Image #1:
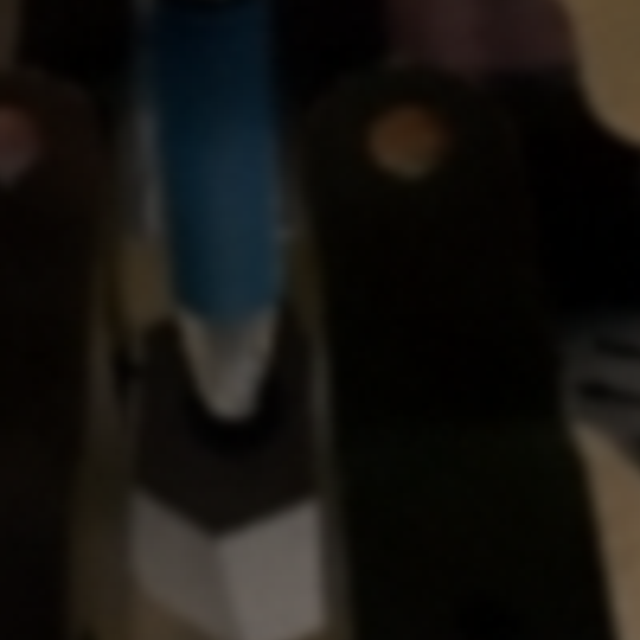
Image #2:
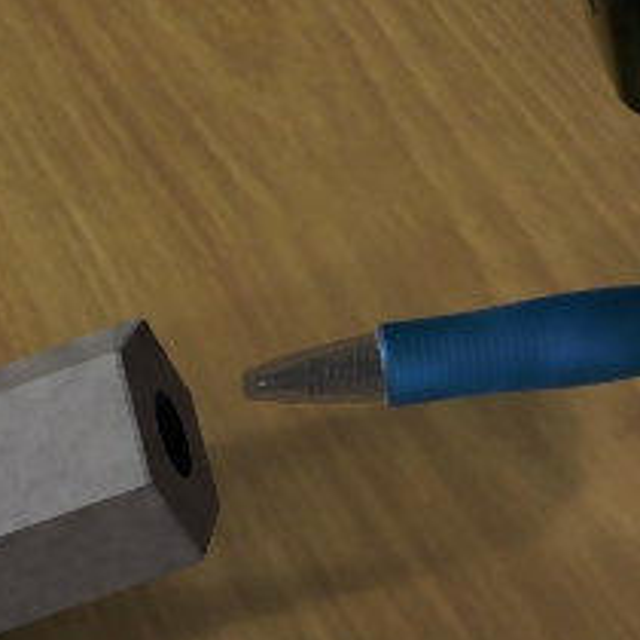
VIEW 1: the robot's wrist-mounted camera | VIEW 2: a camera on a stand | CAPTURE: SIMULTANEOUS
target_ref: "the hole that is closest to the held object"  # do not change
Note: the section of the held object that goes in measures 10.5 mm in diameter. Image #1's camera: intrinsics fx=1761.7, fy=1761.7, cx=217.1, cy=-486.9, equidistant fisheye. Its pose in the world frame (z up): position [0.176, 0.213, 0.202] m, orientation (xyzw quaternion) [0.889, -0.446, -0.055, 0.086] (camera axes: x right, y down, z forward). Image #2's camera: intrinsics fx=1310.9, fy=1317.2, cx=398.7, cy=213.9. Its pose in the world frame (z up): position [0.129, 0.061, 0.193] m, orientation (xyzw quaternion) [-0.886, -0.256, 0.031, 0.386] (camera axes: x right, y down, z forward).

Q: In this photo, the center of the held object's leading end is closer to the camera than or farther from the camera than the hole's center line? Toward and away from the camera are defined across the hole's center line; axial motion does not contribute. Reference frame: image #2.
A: Closer
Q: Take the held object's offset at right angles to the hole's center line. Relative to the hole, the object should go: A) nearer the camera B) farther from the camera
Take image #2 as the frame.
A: B
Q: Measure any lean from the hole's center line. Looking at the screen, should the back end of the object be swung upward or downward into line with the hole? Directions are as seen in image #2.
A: upward
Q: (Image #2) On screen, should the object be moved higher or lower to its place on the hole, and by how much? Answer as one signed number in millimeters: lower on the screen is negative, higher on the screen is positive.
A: -2.7 mm
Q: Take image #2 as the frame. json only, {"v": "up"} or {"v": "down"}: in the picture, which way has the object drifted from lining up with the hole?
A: {"v": "up"}
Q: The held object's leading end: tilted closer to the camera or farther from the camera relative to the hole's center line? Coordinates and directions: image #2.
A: Closer
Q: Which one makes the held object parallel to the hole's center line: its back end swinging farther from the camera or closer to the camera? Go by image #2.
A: Closer
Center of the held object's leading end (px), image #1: (231, 404)
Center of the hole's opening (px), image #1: (235, 406)
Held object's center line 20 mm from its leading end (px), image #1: (226, 264)
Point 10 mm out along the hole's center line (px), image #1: (227, 364)
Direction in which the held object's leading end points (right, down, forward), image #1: [0.03, 0.94, 0.35]
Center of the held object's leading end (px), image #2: (242, 385)
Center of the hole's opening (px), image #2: (173, 433)
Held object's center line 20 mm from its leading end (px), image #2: (407, 363)
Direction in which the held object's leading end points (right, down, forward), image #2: [-0.99, 0.12, -0.10]
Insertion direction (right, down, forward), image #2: [-0.94, 0.34, 0.05]
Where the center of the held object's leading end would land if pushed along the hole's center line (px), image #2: (157, 415)
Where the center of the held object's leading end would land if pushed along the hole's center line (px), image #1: (240, 448)
